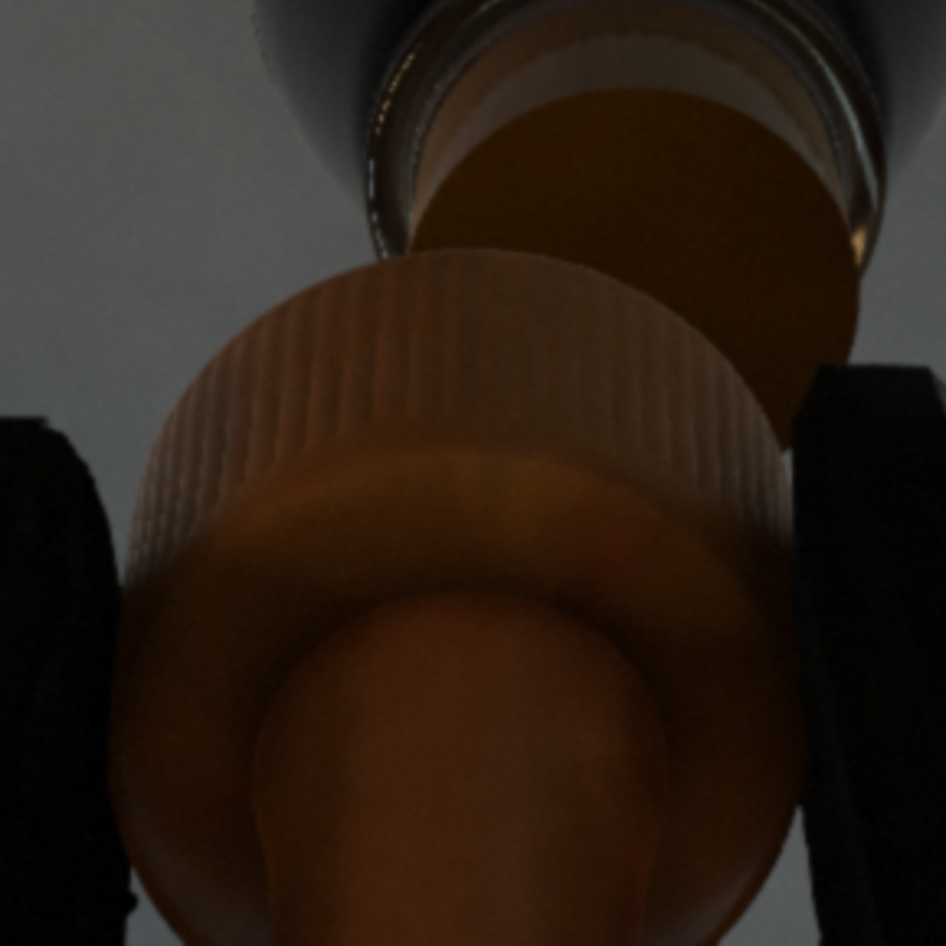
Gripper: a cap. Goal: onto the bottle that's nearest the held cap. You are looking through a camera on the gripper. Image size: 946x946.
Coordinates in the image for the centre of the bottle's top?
[632, 303]

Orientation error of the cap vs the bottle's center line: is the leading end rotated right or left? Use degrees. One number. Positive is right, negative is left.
-1

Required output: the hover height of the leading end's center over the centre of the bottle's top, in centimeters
2.36 cm

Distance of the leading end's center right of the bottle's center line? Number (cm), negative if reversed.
-0.82

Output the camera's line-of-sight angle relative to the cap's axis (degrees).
27 degrees

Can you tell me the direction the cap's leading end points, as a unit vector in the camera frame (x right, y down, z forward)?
[-0.12, -0.30, 0.95]

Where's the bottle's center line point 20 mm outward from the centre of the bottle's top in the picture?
[639, 461]

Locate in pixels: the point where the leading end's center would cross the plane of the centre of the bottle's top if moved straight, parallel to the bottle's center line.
[482, 349]

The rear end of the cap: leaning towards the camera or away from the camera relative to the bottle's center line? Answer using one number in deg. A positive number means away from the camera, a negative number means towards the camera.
0

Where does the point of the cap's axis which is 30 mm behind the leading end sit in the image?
[458, 904]

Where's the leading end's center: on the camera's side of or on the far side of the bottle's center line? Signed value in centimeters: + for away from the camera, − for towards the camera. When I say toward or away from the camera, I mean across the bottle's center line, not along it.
0.28

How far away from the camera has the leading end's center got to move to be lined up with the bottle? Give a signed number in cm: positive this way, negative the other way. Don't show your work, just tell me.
-0.28
